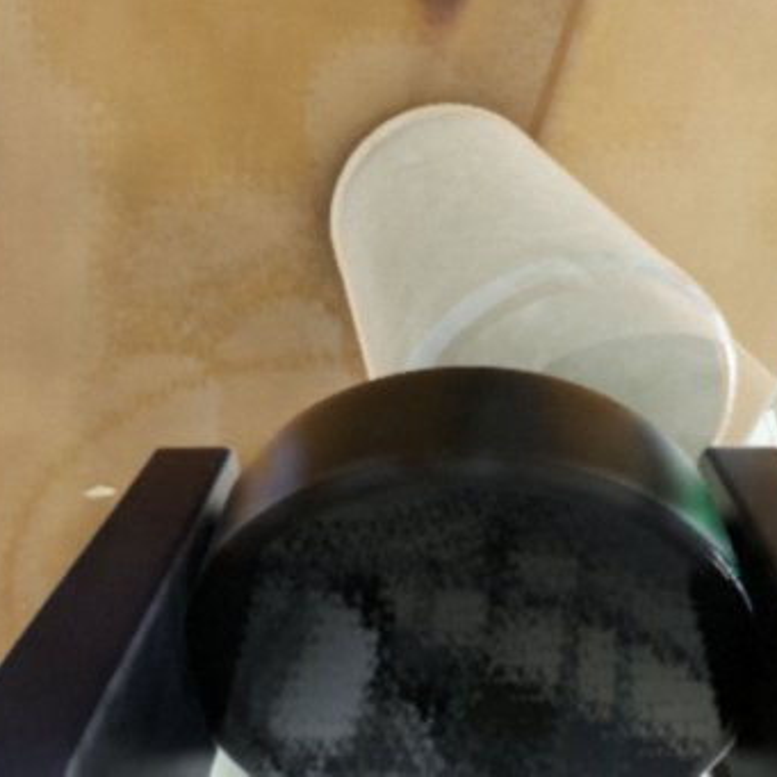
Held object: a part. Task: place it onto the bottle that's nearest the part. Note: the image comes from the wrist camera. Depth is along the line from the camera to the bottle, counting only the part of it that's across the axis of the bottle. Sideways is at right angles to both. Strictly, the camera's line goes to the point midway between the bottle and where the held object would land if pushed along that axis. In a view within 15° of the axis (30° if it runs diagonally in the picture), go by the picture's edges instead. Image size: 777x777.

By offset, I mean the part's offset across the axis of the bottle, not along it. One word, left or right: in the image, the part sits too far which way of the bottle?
left

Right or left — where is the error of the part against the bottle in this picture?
Left

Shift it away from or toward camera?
Away

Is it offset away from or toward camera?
Toward

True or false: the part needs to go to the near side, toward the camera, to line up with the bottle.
False

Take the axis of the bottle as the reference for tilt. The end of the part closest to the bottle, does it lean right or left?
It leans right.

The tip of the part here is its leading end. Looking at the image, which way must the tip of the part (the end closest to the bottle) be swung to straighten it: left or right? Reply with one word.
left

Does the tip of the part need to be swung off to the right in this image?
No.
